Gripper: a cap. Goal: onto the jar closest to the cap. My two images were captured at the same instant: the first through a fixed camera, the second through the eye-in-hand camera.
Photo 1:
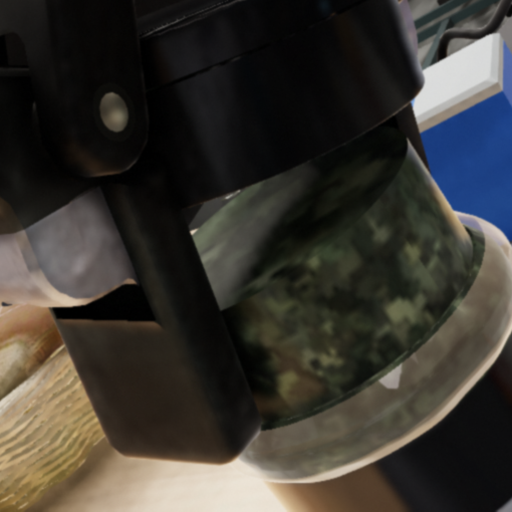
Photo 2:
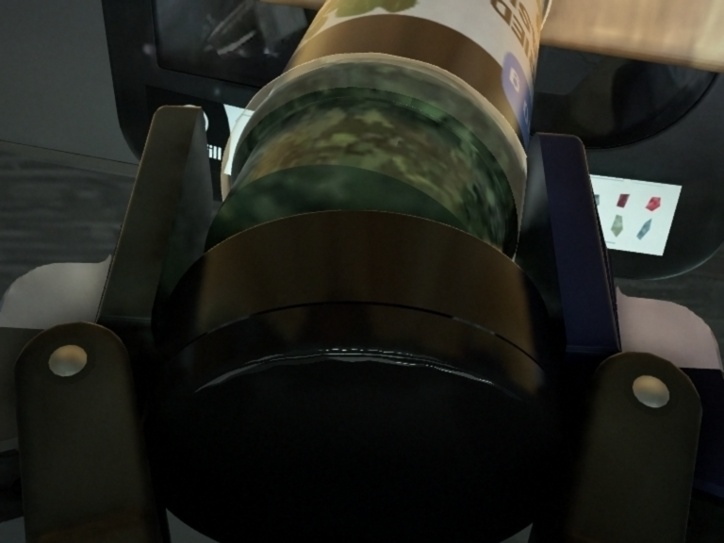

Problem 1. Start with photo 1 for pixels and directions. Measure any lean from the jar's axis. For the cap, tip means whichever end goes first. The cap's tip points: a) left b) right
a
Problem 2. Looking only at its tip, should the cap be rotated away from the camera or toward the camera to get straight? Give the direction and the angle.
Away from the camera, 3°
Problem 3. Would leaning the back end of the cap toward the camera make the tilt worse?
No
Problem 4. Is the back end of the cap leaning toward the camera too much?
No
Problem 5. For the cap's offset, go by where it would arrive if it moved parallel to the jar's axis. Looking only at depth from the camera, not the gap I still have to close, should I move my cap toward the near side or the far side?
Toward the near side.
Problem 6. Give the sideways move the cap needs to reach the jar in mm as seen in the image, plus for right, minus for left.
-3 mm
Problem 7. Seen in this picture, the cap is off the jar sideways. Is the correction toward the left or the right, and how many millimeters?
Toward the left, 3 mm
